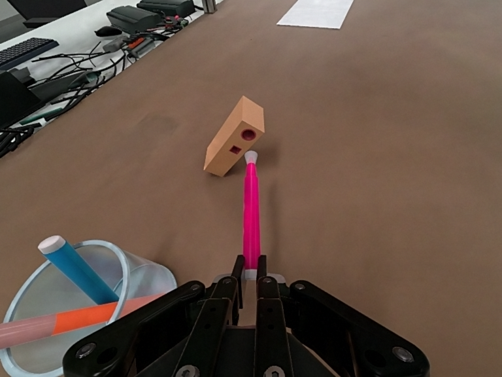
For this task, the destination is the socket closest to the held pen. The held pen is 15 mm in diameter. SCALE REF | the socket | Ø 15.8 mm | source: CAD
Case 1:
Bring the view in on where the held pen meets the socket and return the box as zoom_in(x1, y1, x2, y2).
zoom_in(200, 110, 300, 210)
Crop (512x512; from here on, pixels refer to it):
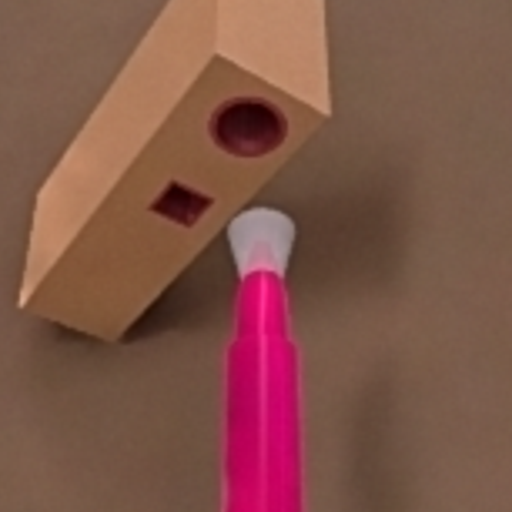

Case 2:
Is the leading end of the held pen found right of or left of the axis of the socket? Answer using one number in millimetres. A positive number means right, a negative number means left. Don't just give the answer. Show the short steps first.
Leading end at [261, 225], socket at [248, 127]
Gap along the axis ≈ 33.5 mm
Pushed straight in, it lands at [261, 122]
Its miss has a component of 13.2 px right
Scale that way ≈ 4.09 px/mm
Offset = 13.2 / 4.09 = 3.2 mm
So: 3.2

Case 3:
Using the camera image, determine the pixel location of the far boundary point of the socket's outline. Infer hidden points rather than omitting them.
[248, 152]

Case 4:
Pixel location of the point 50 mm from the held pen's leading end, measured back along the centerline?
[262, 417]

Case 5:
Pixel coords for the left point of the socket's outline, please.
[215, 127]

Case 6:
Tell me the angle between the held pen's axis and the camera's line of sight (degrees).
48°

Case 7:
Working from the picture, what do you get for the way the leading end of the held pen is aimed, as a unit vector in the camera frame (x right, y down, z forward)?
[0.00, -0.85, 0.52]

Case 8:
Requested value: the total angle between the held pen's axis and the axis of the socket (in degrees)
1°
